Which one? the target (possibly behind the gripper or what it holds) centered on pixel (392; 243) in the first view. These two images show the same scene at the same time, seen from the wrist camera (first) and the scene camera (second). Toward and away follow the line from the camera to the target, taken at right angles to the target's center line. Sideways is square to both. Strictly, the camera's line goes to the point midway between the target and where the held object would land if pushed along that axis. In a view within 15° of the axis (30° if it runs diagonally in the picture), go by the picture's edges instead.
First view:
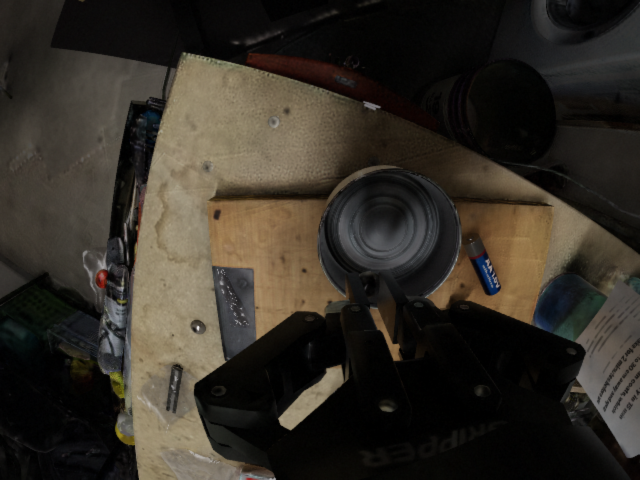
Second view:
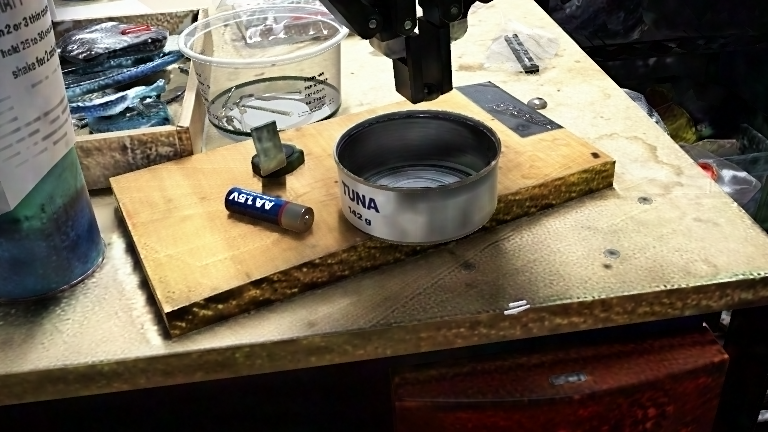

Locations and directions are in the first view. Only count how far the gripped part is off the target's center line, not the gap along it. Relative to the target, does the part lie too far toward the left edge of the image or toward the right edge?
It lies too far toward the left edge.

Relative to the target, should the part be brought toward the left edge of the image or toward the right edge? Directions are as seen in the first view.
It should be brought toward the right edge.

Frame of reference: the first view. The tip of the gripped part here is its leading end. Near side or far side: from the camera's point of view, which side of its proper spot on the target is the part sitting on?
Far side

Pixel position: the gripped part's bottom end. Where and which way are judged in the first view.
(367, 284)

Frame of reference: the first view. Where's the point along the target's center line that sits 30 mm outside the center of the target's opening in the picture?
(403, 264)

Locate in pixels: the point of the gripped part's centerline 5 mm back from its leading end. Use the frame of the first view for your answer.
(369, 287)

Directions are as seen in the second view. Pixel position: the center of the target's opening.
(416, 145)

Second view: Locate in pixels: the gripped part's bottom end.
(426, 95)

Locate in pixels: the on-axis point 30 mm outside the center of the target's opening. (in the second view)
(414, 91)

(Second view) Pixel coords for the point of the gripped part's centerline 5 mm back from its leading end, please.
(425, 86)

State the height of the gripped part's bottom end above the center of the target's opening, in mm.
18.2 mm

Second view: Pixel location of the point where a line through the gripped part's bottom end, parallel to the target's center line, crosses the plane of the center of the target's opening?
(427, 126)

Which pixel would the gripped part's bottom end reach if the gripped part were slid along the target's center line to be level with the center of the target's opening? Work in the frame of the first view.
(364, 270)

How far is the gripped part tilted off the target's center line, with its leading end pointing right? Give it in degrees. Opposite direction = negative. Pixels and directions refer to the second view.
1

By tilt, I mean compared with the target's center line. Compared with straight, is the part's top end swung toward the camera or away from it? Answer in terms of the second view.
The top end is swung toward the camera.

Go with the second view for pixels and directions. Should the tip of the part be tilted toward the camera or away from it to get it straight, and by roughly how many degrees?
Toward the camera, 5°
